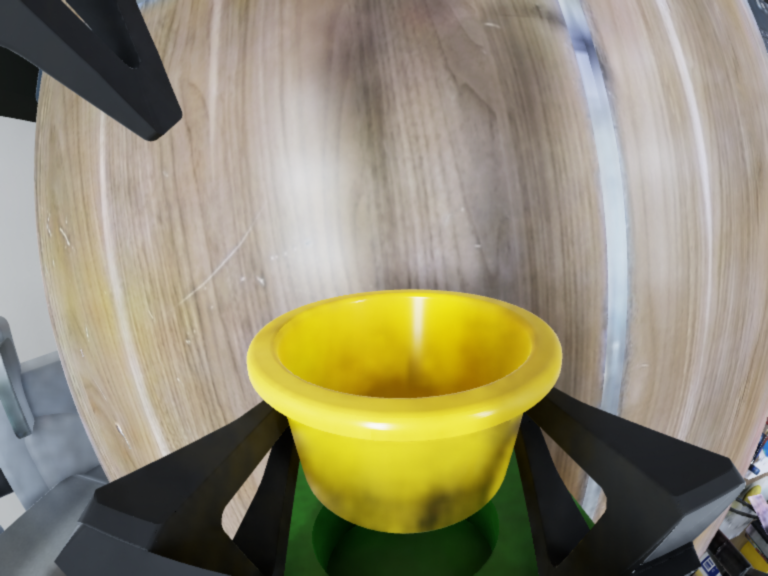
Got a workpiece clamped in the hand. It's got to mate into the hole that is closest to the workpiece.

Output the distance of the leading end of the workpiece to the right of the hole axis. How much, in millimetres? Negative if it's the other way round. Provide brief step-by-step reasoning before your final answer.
Leading end at [405, 457], hole at [404, 523]
Gap along the axis ≈ 35.4 mm
Pushed straight in, it lands at [412, 524]
Its miss has a component of 8.1 px right
Scale that way ≈ 2.58 px/mm
Offset = 8.1 / 2.58 = 3.1 mm
Answer: 3.1

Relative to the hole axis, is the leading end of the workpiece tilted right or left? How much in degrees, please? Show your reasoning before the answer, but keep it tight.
Leading end at [405, 457]
30 mm back along its center line: [404, 382]
If it were straight, that would be at [396, 379]
The difference has a component of 7.4 px right
At about 3.35 px/mm, that's 7.4 / 3.35 = 2.2 mm
Its rear end leans asin(2.2 / 30) = 4° that way, so its leading end points left
Answer: 4° left

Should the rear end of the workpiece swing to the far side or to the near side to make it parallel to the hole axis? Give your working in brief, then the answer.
If it were straight, the workpiece would be seen about 52° from end-on
It's seen about 48° from end-on
Its rear end leans 52 - 48 = 4° to the near side, so its leading end points to the far side
Answer: far side

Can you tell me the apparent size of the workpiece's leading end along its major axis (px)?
199

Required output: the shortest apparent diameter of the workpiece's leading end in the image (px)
132

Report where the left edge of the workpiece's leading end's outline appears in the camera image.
[307, 459]

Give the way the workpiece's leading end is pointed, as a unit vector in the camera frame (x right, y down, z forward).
[0.04, 0.97, 0.25]

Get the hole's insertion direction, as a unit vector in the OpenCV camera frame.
[0.11, 0.98, 0.17]

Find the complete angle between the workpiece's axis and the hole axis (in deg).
6
